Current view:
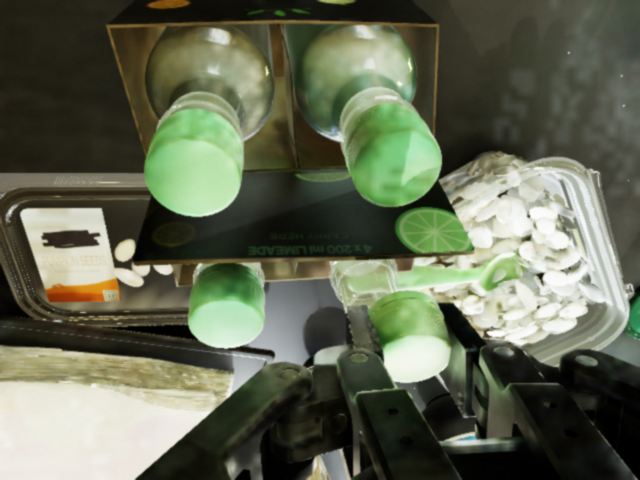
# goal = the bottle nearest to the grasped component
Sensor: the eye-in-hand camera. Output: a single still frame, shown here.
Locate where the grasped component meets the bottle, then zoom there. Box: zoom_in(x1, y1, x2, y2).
zoom_in(290, 210, 470, 390)
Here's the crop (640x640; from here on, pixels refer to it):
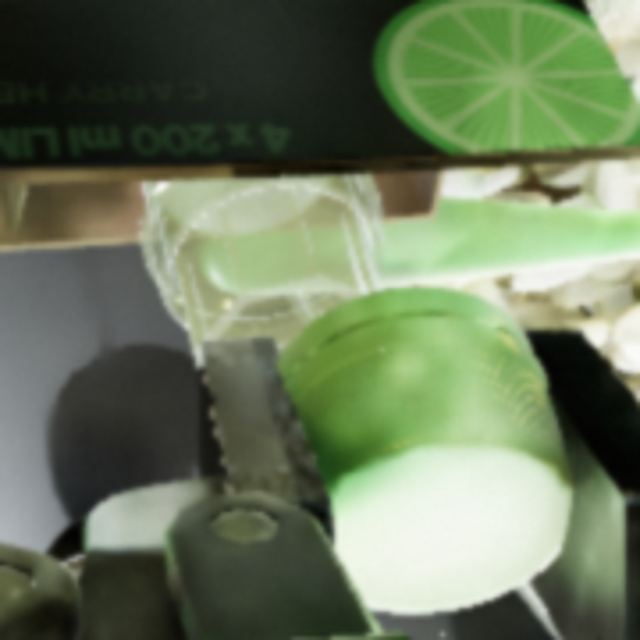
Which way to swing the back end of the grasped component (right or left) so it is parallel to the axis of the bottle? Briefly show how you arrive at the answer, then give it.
Leading end at [400, 380]
10 mm back along its center line: [420, 462]
If it were straight, that would be at [428, 460]
The difference has a component of 7.7 px left
At about 11.14 px/mm, that's 7.7 / 11.14 = 0.7 mm
Its back end leans asin(0.7 / 10) = 4° that way, so its leading end points right
Final answer: right
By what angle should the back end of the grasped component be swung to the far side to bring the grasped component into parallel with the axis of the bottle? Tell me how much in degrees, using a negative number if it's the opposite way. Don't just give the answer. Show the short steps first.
Leading end at [400, 380]
10 mm back along its center line: [420, 462]
If it were straight, that would be at [428, 460]
The difference has a component of 0.4 px to the far side
At about 7.19 px/mm, that's 0.4 / 7.19 = 0.1 mm
Its back end leans asin(0.1 / 10) = 1° that way, so its leading end points to the near side
Final answer: -1
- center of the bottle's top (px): [296, 353]
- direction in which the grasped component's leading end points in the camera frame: [-0.05, -0.62, 0.79]
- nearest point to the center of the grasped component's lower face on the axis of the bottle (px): [310, 402]
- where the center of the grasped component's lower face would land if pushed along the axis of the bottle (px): [384, 332]
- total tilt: 4°
